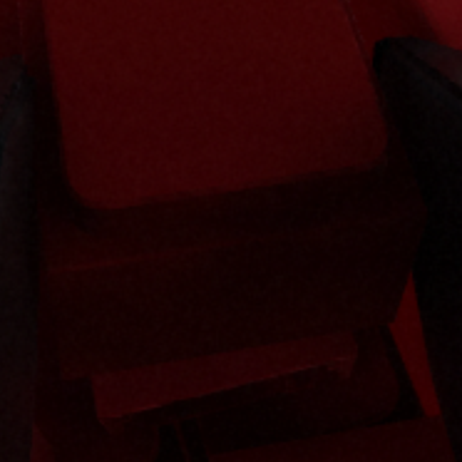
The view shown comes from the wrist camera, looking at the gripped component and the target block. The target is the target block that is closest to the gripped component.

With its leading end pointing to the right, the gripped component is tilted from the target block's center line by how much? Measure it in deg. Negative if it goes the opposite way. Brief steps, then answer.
Leading end at [202, 208]
20 mm back along its center line: [206, 82]
If it were straight, that would be at [191, 131]
The difference has a component of 14.6 px to the right
At about 11.69 px/mm, that's 14.6 / 11.69 = 1.2 mm
Its rear end leans asin(1.2 / 20) = 3° that way, so its leading end points to the left
=> -3

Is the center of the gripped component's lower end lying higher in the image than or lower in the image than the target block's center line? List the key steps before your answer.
Leading end at [202, 208], target block at [211, 306]
Gap along the axis ≈ 24.9 mm
Pushed straight on, it lands at [212, 275]
Its miss has a component of 30.8 px toward the top of the picture
Scale that way ≈ 8.37 px/mm
Offset = 30.8 / 8.37 = 3.7 mm
=> higher

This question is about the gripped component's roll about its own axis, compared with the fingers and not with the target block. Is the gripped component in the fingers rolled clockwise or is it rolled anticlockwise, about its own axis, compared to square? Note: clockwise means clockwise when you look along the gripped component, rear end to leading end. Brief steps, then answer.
Across its leading end, its midline runs from [47, 232] to [350, 186]
Square in the fingers, that would run from [47, 214] to [354, 202]
So it's rolled about 7° anticlockwise
=> anticlockwise

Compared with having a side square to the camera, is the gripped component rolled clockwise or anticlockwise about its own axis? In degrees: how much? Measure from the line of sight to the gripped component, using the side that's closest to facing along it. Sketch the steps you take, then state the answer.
Across its leading end, its midline runs from [47, 232] to [350, 186]
Square to the camera, that would run from [48, 203] to [355, 213]
So it's rolled about 12° anticlockwise
=> anticlockwise, 12°

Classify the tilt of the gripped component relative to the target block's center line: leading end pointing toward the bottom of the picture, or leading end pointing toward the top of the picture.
down

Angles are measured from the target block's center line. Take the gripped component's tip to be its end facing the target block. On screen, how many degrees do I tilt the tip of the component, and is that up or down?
14°, up

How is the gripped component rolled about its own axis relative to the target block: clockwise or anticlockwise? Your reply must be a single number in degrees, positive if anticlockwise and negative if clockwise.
-2
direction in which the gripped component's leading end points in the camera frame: [-0.04, 0.68, 0.73]
